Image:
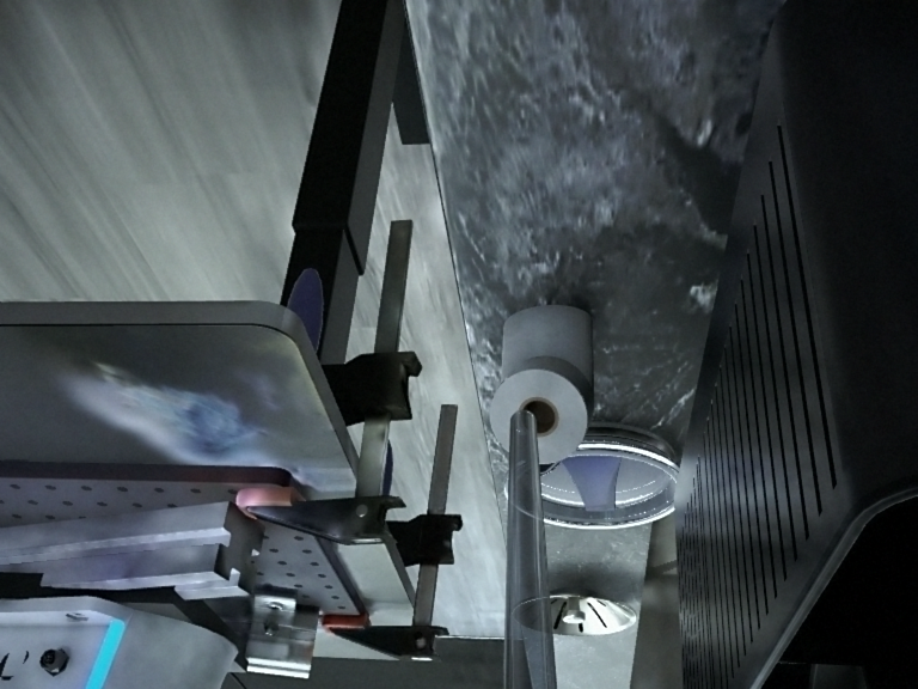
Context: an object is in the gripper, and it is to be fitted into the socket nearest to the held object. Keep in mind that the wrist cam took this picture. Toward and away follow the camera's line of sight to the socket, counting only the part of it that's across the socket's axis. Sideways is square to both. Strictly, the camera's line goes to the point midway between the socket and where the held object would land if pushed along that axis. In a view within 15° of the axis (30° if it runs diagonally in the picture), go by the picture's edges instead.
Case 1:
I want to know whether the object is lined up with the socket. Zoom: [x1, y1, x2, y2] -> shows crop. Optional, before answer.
[460, 370, 580, 490]
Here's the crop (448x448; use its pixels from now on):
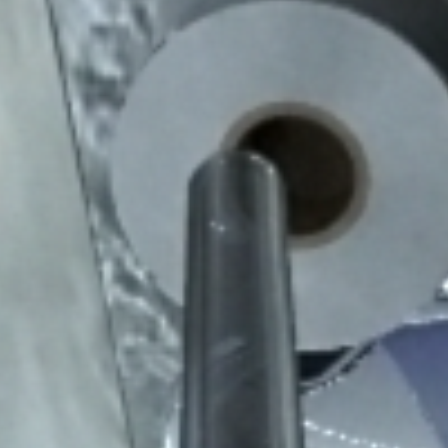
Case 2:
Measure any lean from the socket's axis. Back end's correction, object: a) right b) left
b
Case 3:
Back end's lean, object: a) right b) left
a
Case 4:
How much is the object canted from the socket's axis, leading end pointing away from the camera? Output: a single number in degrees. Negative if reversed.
8
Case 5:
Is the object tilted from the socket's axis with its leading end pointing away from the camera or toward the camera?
away
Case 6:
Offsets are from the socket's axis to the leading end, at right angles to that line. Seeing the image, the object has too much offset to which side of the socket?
The left
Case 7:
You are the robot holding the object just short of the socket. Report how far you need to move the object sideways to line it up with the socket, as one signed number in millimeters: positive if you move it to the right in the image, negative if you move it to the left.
+3.6 mm
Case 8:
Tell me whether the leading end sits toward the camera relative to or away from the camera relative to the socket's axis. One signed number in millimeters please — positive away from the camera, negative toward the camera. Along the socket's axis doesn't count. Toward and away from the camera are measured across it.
2.2
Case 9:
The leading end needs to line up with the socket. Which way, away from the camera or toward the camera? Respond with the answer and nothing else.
toward
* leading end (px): (235, 196)
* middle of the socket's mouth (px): (291, 176)
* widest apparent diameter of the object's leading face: 98 px
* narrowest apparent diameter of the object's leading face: 93 px
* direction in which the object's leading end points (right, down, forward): [0.06, -0.18, 0.98]
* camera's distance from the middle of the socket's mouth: 33.6 cm
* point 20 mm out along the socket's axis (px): (254, 240)
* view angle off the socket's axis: 20°
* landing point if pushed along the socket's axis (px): (248, 174)
